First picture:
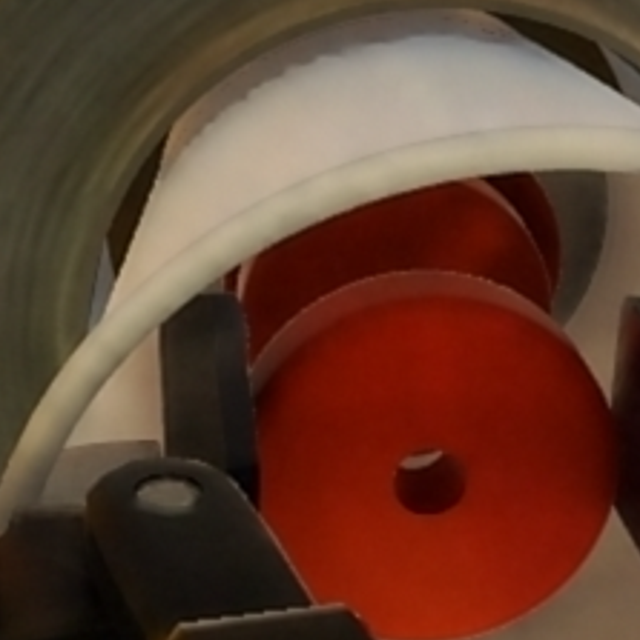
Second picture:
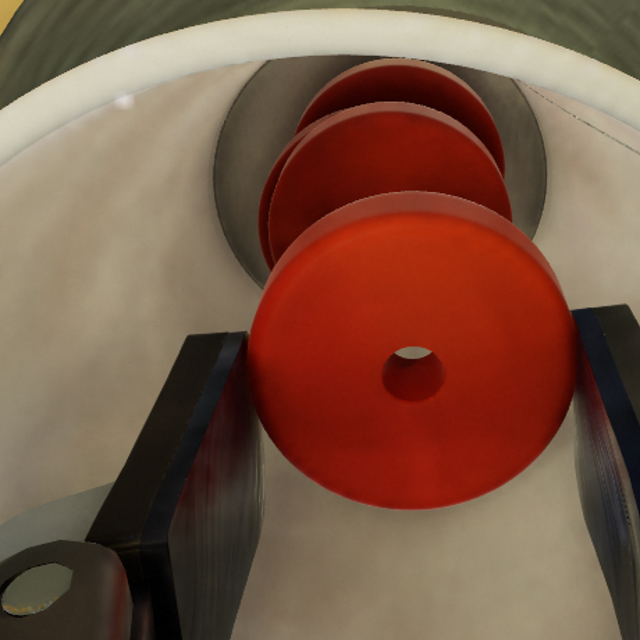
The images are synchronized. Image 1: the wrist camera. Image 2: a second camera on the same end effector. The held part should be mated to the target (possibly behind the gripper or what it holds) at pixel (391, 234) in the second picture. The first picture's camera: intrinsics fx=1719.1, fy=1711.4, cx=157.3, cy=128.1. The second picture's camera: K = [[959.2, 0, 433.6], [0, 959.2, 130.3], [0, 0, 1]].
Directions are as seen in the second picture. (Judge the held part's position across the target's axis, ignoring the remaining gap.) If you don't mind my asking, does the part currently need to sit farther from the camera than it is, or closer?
closer

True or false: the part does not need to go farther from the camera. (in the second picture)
True

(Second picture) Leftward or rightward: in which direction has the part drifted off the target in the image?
Rightward

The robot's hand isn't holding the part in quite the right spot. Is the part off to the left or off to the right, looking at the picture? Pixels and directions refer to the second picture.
It's off to the right.

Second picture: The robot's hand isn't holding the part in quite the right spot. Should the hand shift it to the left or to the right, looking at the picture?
It should shift it to the left.
